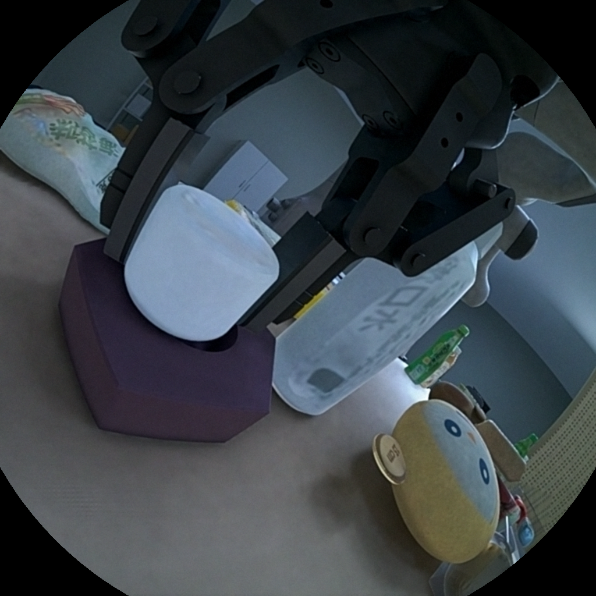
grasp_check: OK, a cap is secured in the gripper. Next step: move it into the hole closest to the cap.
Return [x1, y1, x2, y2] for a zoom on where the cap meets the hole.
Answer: [10, 200, 280, 470]
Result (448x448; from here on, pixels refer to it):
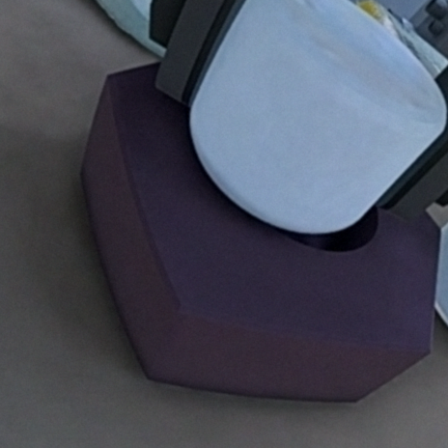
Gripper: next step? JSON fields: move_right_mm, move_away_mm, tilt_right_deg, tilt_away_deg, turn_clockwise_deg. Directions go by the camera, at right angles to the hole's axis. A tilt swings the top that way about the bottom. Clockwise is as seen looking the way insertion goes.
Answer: {"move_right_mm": 5.3, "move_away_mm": 4.4, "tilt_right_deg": 1, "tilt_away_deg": 5, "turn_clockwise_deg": 0}
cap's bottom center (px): [283, 149]
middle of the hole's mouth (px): [302, 170]
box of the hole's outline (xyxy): [214, 102, 378, 251]
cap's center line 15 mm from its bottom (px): [326, 87]
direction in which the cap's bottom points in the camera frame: [-0.69, 0.65, 0.31]
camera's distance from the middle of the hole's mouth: 7.9 cm
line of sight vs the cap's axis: 54.5°
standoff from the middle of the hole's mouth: 4 mm
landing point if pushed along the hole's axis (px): [273, 163]
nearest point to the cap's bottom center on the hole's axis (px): [311, 157]
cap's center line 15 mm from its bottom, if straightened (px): [330, 86]
